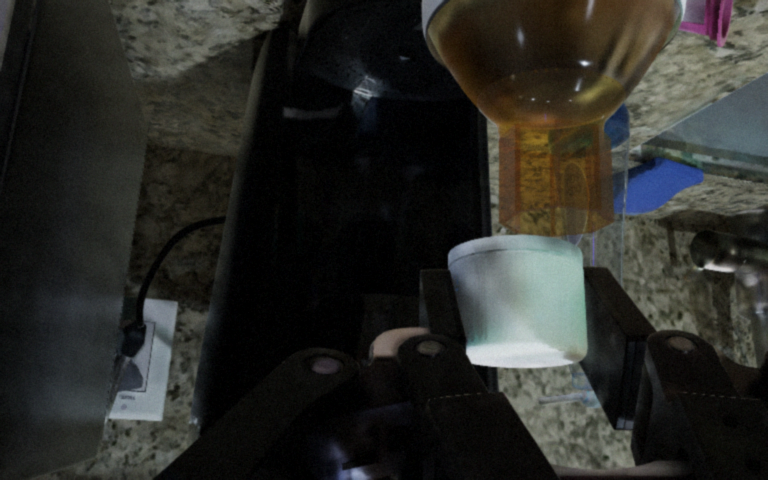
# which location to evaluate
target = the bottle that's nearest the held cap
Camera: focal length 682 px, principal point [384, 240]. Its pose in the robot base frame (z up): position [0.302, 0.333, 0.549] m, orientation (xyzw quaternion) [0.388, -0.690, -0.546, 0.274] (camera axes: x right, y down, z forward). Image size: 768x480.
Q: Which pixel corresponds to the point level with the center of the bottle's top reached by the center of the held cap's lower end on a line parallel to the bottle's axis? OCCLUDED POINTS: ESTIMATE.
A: [513, 222]
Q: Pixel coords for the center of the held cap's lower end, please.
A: [513, 255]
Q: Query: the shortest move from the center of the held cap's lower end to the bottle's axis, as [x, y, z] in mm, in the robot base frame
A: [-3.6, -9.2, 0.0]
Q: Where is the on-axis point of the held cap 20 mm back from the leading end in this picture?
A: [514, 338]
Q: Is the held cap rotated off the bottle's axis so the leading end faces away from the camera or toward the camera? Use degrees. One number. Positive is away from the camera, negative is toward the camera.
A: 4
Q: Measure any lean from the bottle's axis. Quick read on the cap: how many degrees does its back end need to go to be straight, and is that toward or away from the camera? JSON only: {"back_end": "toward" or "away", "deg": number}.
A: {"back_end": "away", "deg": 4}
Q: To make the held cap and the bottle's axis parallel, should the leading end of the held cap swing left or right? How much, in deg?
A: Right, 1°
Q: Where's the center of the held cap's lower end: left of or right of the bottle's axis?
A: Left
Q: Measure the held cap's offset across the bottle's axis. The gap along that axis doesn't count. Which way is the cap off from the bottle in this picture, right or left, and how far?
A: Left, 9.9 mm
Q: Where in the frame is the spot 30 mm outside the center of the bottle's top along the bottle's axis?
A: [557, 347]
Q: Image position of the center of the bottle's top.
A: [555, 222]
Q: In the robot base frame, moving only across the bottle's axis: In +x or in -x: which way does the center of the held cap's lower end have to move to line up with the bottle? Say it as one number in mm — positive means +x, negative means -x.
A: -3.6
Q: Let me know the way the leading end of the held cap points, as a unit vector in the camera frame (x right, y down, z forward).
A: [0.05, -0.94, 0.33]
